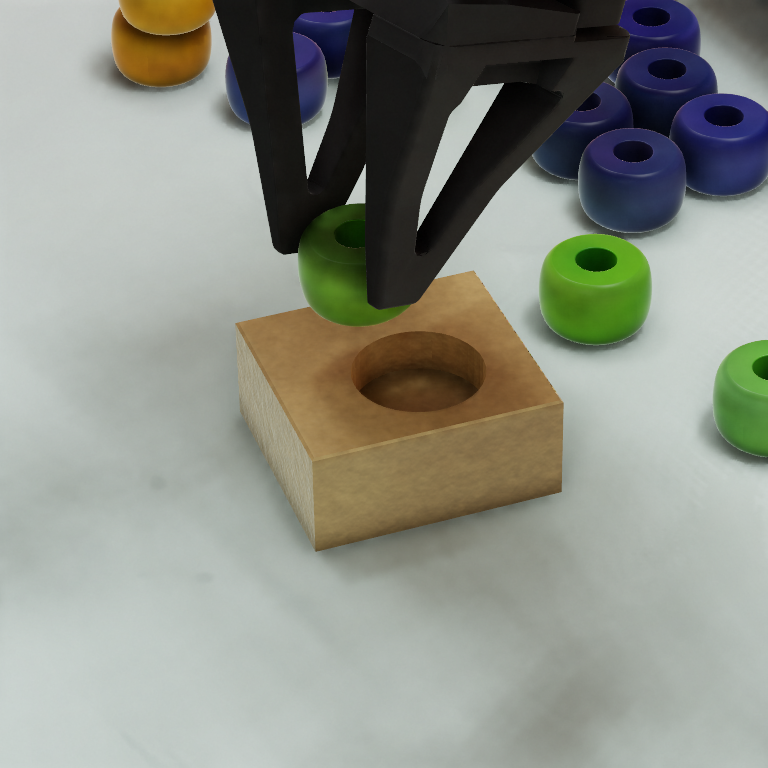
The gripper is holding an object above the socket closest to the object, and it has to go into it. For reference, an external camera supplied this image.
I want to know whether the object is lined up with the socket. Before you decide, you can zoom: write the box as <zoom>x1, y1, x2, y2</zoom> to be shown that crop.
<zoom>140, 70, 590, 520</zoom>
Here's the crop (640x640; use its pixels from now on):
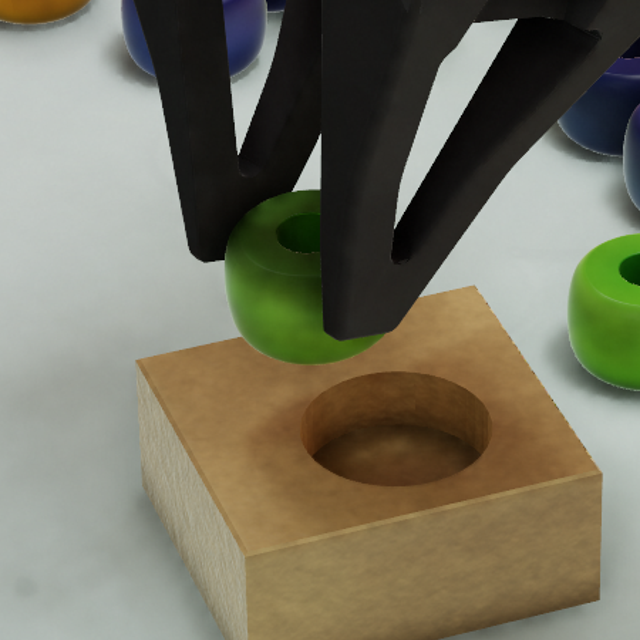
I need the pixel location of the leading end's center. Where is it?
[316, 321]
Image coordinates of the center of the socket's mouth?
[396, 428]
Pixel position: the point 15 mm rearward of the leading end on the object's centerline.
[310, 249]
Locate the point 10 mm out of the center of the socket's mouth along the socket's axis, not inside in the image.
[395, 379]
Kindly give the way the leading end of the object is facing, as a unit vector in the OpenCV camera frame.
[0.06, 0.76, 0.65]
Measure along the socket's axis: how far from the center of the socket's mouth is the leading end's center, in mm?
17.0 mm
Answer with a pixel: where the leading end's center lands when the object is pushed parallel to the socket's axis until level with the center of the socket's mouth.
[318, 404]
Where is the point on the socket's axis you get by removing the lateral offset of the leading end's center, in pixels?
[395, 344]
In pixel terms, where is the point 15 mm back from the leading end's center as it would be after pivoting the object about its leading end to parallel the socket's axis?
[314, 245]
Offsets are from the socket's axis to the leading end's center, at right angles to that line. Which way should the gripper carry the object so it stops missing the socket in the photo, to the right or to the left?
It should carry it to the right.
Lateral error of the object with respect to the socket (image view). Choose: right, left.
Left
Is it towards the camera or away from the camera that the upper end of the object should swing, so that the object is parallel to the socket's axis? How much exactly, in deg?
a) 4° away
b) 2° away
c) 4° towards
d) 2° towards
a
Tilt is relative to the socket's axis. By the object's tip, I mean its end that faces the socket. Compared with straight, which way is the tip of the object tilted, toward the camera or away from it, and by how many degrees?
Away from the camera, 4°
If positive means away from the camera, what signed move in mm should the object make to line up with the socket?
-7.1 mm
